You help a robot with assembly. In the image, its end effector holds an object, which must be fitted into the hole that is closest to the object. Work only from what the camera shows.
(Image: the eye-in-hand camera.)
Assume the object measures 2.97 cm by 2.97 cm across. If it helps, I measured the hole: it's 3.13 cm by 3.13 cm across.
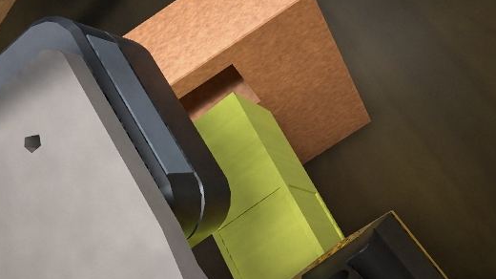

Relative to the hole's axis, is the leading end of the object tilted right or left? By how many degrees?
0 deg

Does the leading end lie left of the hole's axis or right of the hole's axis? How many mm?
1.6 mm left

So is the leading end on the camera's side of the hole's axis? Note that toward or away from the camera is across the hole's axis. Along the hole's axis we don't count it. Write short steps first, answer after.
Leading end at (220, 126), hole at (214, 105)
Gap along the axis ≈ 19.1 mm
Pushed straight in, it lands at (201, 88)
Its miss has a component of 20.4 px towards the camera
Scale that way ≈ 1.54 px/mm
Offset = 20.4 / 1.54 = 13.2 mm
Answer: yes

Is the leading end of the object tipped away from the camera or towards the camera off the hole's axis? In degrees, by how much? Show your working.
Leading end at (220, 126)
50 mm back along its center line: (286, 247)
If it were straight, that would be at (282, 242)
The difference has a component of 7.7 px away from the camera
At about 1.14 px/mm, that's 7.7 / 1.14 = 6.8 mm
Its tail end leans asin(6.8 / 50) = 8° that way, so its leading end points towards the camera
Answer: 8 deg towards

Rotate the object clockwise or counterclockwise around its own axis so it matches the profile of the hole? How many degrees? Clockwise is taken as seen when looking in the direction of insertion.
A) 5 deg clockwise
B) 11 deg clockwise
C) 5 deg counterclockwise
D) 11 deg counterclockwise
B
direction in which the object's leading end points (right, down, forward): [-0.45, -0.79, 0.43]
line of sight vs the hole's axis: 55 deg
